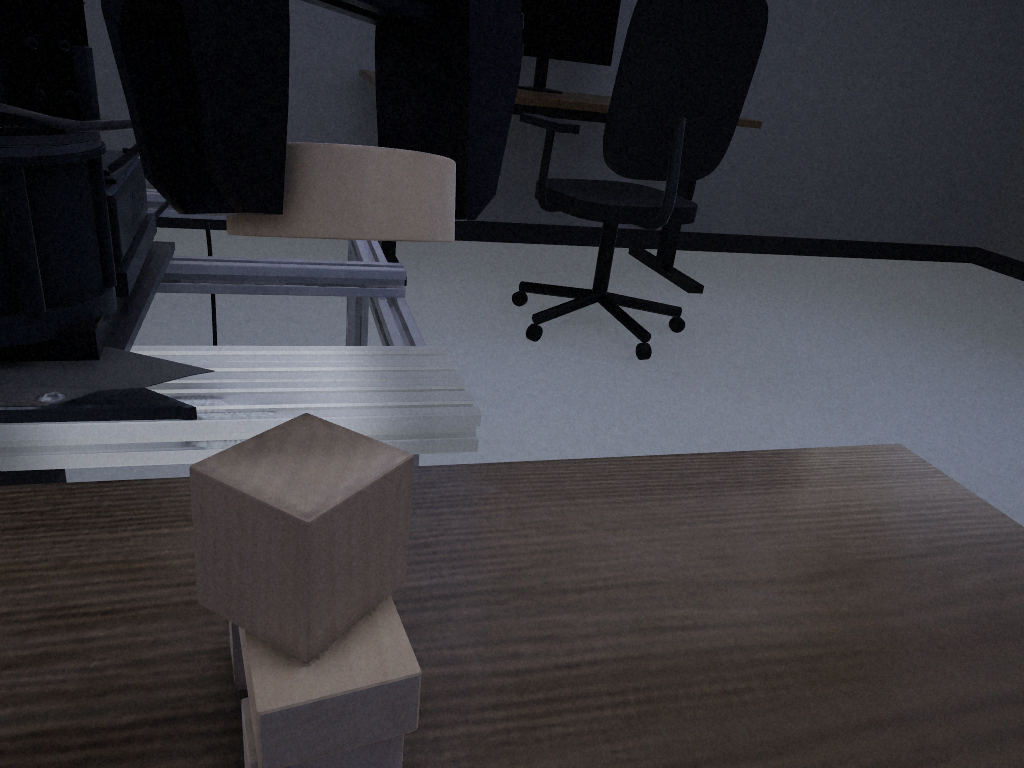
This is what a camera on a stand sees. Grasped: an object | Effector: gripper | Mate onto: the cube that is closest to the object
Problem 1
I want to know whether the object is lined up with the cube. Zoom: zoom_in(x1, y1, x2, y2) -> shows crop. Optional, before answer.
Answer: zoom_in(0, 80, 530, 610)
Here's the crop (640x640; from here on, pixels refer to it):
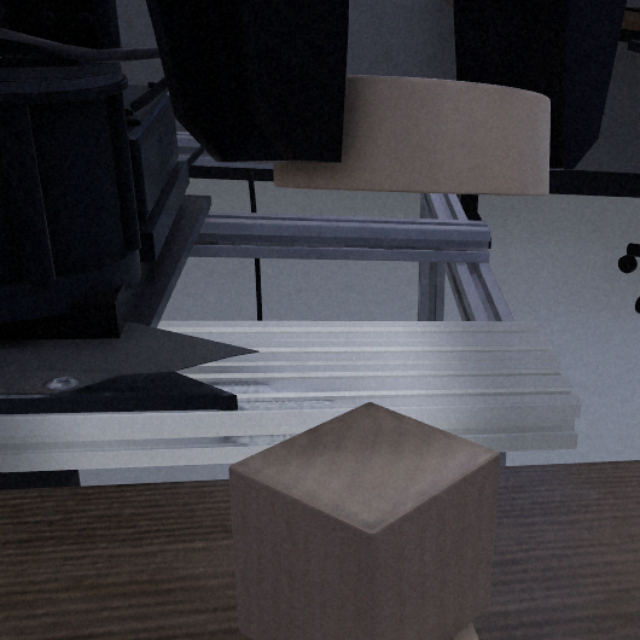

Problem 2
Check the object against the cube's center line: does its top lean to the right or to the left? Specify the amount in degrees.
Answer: left, 1°

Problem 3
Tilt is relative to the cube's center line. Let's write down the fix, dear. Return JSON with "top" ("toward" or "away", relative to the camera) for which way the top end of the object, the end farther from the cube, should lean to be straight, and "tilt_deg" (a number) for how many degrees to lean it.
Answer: {"top": "toward", "tilt_deg": 13}

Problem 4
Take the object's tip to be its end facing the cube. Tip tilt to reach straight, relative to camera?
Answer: 13° away from the camera.

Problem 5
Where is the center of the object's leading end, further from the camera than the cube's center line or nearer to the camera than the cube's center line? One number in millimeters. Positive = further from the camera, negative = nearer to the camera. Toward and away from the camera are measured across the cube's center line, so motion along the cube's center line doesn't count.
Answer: 18.2

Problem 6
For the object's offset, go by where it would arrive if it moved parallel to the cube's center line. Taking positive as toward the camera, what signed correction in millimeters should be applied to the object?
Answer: +18.2 mm
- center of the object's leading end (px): (416, 191)
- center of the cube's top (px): (370, 457)
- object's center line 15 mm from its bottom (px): (415, 92)
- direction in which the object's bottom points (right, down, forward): [-0.03, 0.98, 0.19]
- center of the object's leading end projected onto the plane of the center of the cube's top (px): (411, 403)
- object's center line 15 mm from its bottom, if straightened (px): (418, 93)
